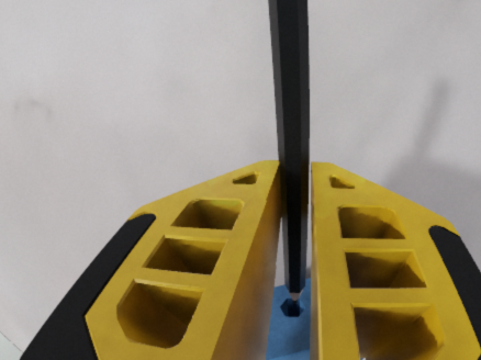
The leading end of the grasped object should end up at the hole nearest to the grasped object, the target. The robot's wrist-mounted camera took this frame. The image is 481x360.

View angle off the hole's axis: 32°
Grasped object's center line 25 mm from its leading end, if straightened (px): (294, 263)
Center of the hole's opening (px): (292, 307)
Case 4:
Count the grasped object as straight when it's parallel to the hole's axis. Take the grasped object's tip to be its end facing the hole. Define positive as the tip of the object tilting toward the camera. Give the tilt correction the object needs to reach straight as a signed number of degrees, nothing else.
2
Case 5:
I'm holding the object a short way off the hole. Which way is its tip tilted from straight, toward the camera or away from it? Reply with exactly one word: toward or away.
away
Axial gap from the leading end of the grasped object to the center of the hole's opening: 2 mm
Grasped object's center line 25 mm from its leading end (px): (295, 265)
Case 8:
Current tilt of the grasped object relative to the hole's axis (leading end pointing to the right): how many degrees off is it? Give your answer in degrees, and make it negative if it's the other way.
-1
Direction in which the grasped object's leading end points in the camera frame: [0.07, 0.75, 0.66]
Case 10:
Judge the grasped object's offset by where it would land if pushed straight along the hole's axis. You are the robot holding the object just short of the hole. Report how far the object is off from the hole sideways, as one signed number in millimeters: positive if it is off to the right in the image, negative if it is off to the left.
+1 mm
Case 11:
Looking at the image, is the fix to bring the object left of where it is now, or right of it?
The fix is to bring it left.
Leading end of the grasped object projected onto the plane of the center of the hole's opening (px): (295, 306)
